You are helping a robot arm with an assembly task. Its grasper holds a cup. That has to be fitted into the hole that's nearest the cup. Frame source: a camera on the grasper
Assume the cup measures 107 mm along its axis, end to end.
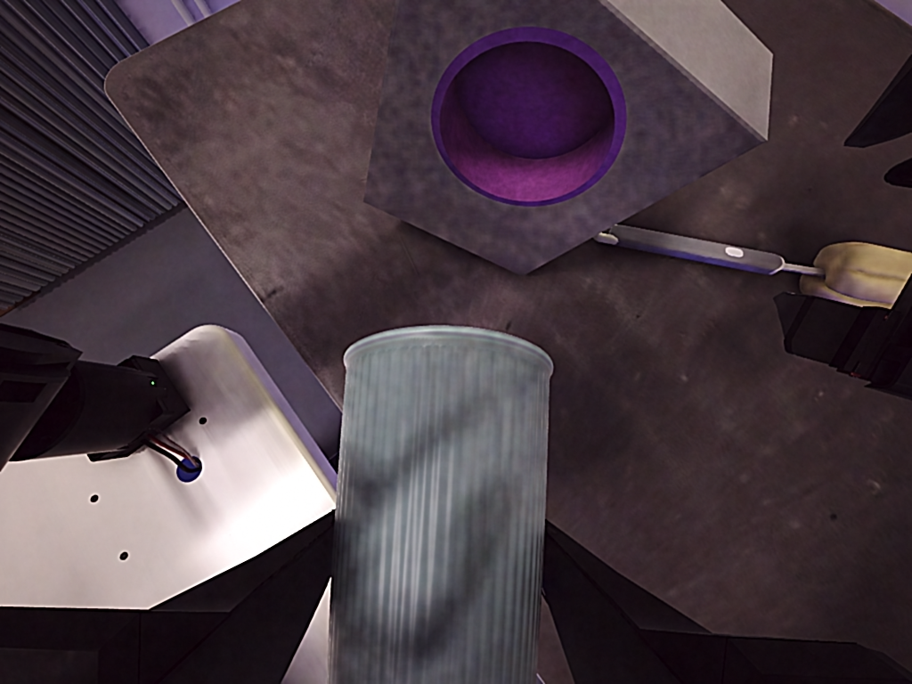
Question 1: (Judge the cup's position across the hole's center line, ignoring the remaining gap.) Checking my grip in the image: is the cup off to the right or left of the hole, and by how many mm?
Left, 3.8 mm
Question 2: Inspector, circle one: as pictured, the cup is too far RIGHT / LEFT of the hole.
Left
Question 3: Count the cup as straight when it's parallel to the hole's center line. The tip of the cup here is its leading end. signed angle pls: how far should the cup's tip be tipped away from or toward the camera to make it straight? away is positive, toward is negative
-12°
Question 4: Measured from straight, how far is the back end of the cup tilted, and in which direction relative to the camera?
12°, toward the camera
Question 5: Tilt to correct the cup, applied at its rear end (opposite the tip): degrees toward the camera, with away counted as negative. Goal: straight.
-12°
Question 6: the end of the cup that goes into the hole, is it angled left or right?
left
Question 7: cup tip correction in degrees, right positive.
12
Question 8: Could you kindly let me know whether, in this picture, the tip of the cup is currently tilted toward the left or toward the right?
The tip is tilted toward the left.
